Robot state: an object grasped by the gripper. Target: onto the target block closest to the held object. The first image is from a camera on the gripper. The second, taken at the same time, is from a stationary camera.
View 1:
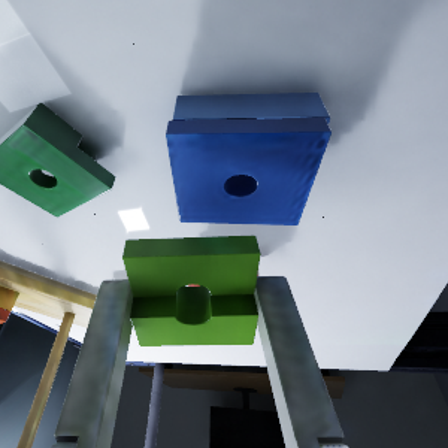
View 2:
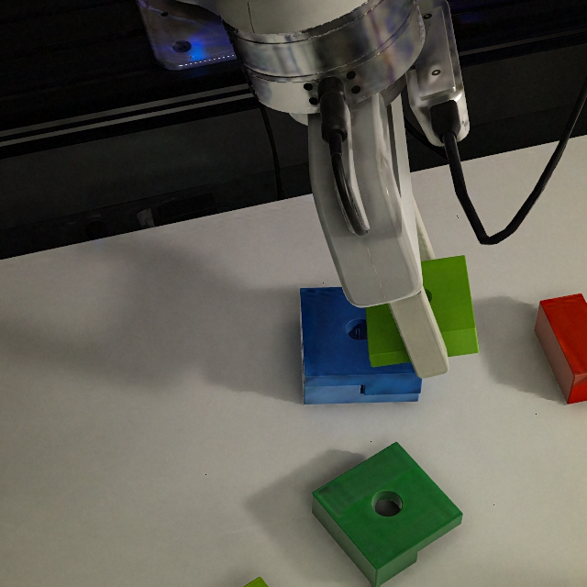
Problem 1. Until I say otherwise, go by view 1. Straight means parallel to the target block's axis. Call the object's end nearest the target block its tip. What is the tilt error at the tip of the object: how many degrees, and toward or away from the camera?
10° away from the camera
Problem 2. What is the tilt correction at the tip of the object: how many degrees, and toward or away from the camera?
10° toward the camera
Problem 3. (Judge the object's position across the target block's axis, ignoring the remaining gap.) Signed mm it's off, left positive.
24.4 mm
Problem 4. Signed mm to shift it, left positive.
-24.4 mm
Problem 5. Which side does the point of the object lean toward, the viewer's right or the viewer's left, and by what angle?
The viewer's left, 6°
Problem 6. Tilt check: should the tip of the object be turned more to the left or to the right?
right
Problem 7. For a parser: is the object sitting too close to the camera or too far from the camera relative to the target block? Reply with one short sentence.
It is too far from the camera.
